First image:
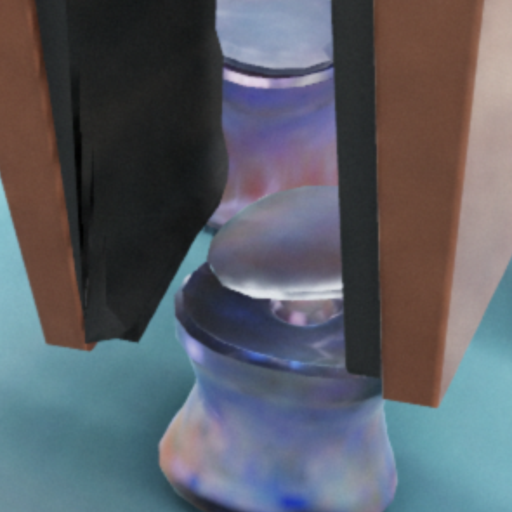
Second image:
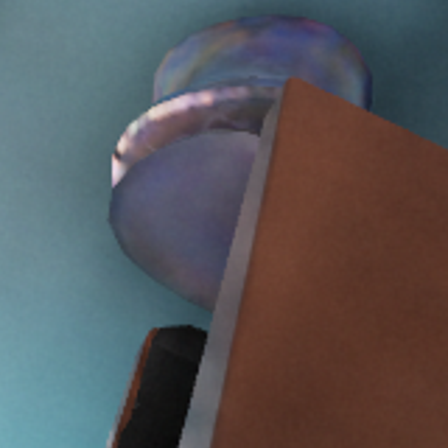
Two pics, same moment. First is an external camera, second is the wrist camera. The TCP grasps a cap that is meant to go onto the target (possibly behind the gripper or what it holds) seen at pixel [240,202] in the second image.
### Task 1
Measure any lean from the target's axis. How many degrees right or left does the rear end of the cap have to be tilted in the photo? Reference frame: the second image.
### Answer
4° right.

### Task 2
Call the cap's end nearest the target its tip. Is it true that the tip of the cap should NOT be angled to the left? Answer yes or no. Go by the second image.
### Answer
no

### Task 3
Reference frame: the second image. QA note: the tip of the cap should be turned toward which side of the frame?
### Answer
Left

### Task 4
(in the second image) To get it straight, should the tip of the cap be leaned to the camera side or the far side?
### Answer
Lean it 8° to the far side.

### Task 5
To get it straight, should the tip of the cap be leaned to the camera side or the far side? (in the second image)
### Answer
Lean it 8° to the far side.

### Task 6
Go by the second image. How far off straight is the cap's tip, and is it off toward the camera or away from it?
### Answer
8°, toward the camera

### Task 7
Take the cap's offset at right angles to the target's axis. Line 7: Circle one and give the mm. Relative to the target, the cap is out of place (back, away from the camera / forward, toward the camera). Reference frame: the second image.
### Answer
Forward, toward the camera, 1 mm

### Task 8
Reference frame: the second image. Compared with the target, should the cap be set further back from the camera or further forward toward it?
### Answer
Further back

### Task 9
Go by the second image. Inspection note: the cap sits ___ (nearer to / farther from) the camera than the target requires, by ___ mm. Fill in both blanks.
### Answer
Nearer to, 1 mm
